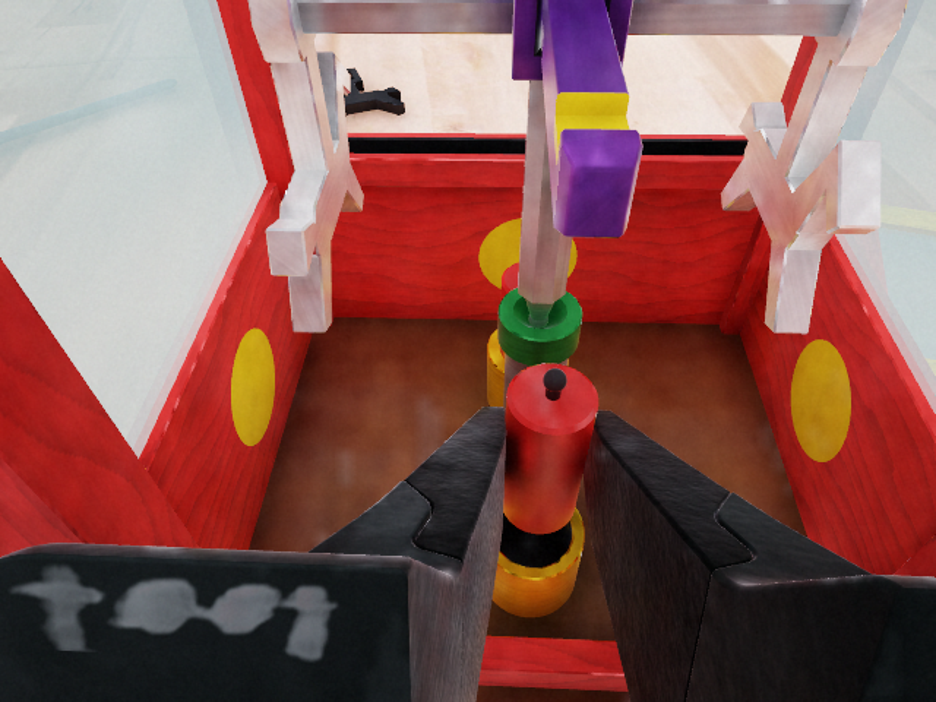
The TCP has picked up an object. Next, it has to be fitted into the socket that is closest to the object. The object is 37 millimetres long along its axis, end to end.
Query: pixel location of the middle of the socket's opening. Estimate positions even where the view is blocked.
(532, 528)

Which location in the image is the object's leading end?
(537, 501)

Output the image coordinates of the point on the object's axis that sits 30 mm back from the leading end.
(551, 402)

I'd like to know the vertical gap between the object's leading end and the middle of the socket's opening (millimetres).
6 mm

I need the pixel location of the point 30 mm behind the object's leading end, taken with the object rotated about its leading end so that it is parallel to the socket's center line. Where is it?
(548, 401)

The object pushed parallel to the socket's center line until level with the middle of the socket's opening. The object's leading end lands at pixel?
(535, 517)

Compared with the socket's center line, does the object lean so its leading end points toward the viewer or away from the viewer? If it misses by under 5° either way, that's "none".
none

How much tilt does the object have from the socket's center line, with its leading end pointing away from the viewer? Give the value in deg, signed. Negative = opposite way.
0

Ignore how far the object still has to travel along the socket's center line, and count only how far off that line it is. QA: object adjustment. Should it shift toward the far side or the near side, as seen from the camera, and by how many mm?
Near side, 3 mm

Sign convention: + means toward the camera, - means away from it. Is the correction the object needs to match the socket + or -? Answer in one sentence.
The correction is +.
